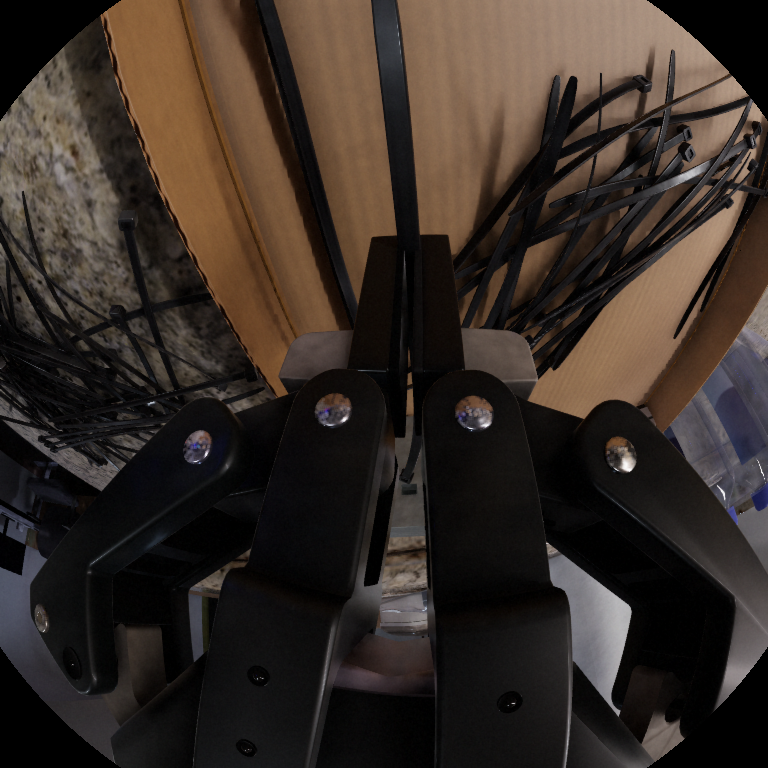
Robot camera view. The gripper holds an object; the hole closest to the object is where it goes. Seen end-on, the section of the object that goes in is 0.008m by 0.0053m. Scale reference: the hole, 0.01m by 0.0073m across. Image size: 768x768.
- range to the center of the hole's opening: 20.5 cm
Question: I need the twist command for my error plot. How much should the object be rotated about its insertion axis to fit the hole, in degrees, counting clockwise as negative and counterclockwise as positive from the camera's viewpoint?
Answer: 26°
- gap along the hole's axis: 24.7 mm
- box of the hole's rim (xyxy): [400, 483, 417, 495]
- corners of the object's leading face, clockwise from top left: (401, 472), (413, 477), (410, 485), (398, 480)
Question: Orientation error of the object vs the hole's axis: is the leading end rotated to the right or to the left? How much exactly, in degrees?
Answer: 0 deg
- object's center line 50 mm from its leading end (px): (404, 436)
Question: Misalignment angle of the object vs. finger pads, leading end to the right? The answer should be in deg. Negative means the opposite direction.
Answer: -2
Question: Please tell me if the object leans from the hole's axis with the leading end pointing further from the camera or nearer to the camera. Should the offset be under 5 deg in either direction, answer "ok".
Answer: ok
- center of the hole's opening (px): (409, 489)
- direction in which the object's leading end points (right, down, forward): [0.07, 0.62, 0.78]
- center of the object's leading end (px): (405, 479)
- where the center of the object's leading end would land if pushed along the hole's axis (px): (406, 492)
